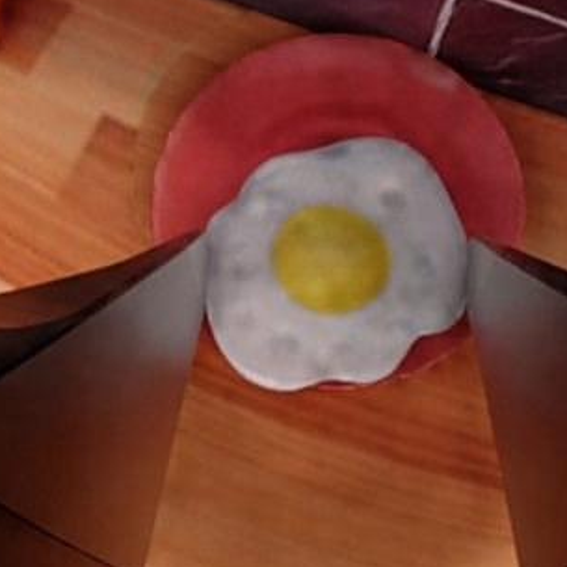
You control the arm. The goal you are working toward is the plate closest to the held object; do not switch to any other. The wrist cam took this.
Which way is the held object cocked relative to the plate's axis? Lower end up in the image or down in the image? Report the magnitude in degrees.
Up, 1°
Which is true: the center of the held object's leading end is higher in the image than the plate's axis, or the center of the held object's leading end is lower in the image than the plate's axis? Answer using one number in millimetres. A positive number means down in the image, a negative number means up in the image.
18.0
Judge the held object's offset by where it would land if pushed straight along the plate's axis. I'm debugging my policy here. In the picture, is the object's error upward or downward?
Downward
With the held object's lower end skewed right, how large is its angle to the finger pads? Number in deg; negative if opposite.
0
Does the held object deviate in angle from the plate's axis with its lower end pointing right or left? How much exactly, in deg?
0°
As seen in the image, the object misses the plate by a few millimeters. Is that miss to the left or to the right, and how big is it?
To the left, 3.4 mm
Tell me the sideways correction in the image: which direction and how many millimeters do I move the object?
Right, 3.4 mm
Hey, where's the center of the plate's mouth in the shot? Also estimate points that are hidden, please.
x=344, y=201
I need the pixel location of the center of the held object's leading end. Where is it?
x=333, y=262
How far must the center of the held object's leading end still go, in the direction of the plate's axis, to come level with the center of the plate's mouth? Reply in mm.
Unclear from nearly end-on: about 11 to 28 mm. A side view would settle it.
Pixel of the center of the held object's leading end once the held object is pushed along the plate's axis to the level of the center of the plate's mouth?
x=331, y=272
